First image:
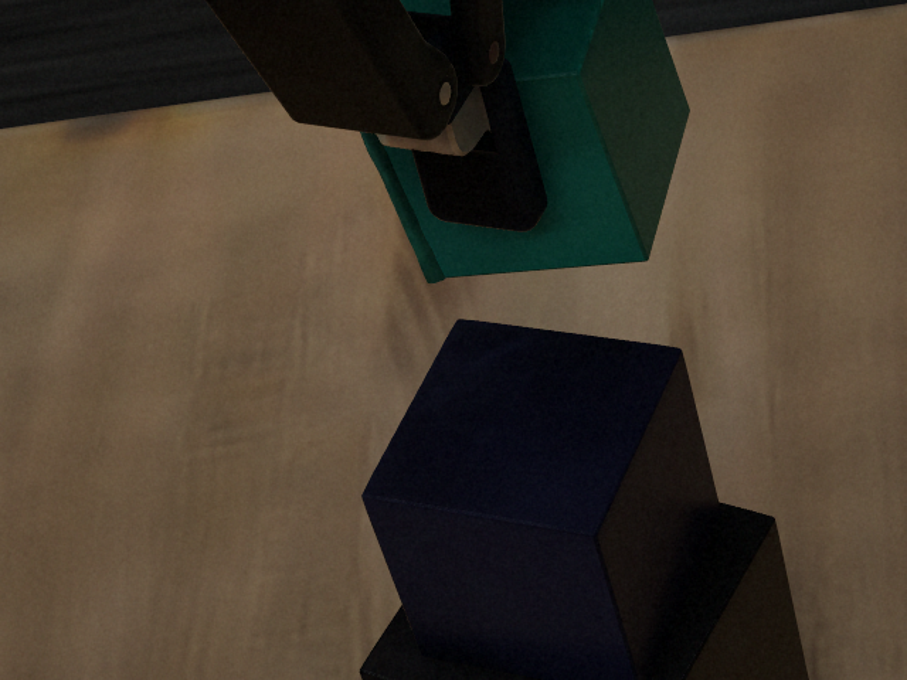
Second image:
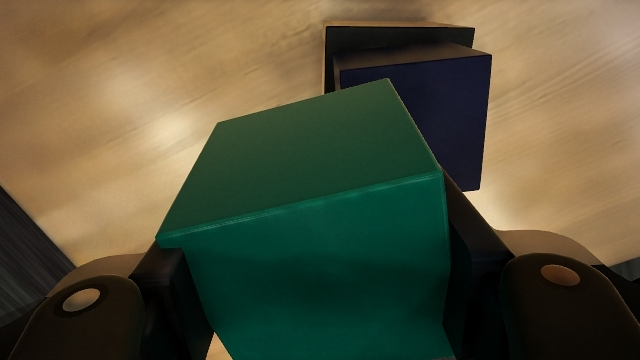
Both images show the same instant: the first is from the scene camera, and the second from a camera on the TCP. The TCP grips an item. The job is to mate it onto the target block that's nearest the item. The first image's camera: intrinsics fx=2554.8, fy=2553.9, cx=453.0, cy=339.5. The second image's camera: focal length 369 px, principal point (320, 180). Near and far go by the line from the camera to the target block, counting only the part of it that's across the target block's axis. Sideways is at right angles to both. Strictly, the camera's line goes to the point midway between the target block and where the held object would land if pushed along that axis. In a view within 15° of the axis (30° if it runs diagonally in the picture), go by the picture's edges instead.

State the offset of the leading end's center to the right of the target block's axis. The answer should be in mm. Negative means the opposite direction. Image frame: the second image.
-30.5

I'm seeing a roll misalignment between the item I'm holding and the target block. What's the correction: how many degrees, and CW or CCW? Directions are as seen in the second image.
9° CW

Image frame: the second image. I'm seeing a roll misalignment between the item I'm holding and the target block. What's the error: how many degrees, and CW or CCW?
9° CCW

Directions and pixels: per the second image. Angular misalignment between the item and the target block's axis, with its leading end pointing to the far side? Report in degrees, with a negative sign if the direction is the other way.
-6

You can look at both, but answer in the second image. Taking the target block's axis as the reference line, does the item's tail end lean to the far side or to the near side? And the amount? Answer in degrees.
6° to the far side

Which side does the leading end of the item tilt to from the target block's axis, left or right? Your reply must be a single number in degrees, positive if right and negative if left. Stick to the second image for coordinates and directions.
3

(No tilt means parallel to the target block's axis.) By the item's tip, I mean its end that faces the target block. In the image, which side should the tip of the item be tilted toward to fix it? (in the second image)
Left

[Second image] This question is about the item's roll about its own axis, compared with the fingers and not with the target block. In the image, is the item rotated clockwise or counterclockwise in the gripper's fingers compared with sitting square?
counterclockwise
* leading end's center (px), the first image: (559, 196)
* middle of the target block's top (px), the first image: (522, 420)
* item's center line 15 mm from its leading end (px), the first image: (535, 137)
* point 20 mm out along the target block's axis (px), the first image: (500, 348)
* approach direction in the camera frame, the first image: [0.23, 0.70, 0.68]
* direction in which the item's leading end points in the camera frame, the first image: [0.32, 0.72, 0.62]
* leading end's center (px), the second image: (324, 175)
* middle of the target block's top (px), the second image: (415, 135)
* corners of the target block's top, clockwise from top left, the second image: (338, 69), (494, 53), (481, 191), (348, 204)
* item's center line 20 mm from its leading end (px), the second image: (326, 220)
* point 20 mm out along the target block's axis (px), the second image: (431, 156)
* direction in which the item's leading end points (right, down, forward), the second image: [-0.02, -0.53, 0.85]
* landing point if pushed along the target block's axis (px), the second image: (321, 140)
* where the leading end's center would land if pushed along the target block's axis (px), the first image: (587, 304)
